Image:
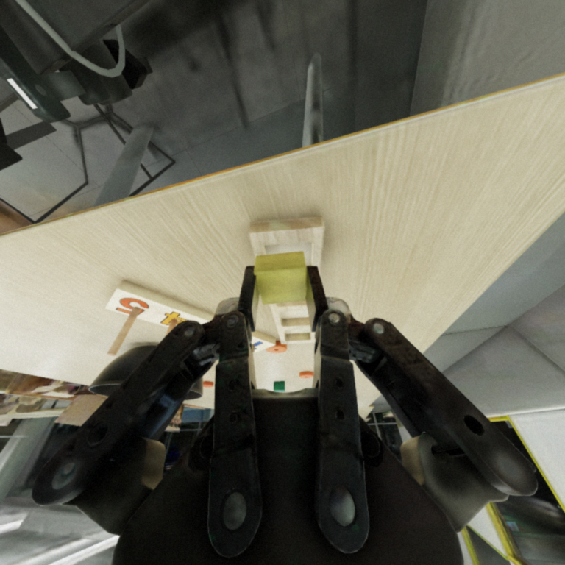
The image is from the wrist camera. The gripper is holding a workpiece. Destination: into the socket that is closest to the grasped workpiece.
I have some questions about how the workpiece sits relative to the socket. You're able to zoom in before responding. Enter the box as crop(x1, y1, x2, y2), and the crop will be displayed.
crop(210, 200, 340, 330)
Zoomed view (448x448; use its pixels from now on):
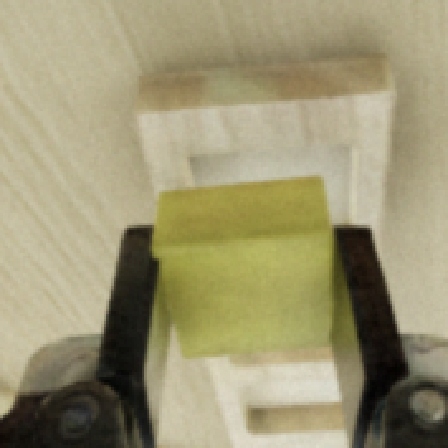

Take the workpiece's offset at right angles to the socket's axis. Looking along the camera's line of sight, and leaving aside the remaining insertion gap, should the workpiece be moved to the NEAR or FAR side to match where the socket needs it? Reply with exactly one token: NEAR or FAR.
FAR

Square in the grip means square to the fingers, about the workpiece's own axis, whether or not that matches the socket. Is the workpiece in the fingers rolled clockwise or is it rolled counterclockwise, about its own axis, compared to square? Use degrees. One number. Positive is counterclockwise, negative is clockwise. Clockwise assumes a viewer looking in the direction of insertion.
6.6

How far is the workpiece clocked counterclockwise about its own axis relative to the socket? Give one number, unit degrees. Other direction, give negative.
0.9

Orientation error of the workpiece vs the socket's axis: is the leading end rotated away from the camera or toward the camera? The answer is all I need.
away

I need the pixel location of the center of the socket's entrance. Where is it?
(273, 212)

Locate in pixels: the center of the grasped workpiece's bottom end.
(249, 241)

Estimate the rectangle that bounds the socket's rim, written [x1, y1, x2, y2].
[177, 141, 360, 269]

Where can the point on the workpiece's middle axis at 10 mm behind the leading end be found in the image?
(249, 276)

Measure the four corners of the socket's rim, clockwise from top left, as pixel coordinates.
(177, 157), (360, 141), (354, 258), (203, 269)

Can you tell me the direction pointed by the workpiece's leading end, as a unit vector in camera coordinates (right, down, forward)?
[-0.02, -0.71, 0.71]

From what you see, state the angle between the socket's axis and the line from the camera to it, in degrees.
45.5

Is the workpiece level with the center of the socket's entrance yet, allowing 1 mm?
no

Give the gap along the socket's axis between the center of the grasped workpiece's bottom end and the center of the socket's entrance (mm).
21.8

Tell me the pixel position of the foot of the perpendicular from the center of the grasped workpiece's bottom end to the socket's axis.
(277, 283)

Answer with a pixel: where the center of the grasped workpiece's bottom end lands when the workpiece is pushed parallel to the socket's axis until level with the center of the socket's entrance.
(247, 169)
